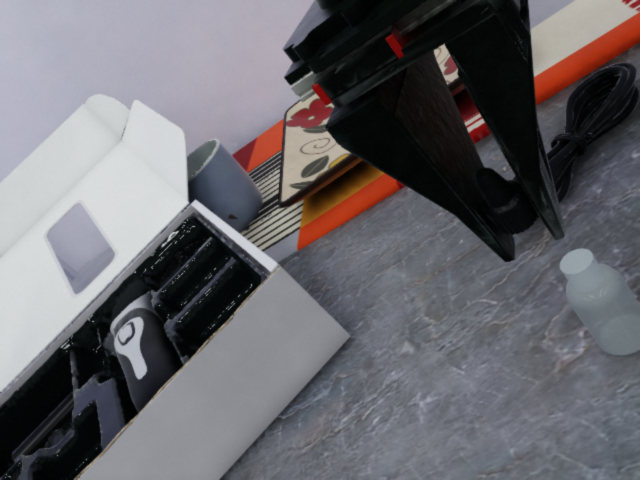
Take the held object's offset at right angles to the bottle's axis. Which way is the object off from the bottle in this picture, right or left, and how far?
Left, 7.4 mm

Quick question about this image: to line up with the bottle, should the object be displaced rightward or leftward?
It should be displaced rightward.

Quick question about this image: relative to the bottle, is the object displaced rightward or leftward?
It's displaced leftward.

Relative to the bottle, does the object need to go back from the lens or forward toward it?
Forward toward the lens, 7.8 mm.

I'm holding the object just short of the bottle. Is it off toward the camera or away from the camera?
It's off away from the camera.

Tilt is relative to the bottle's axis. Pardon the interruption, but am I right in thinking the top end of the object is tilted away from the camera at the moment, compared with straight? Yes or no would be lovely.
No

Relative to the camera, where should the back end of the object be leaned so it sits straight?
Away from the camera

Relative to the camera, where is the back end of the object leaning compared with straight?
Toward the camera
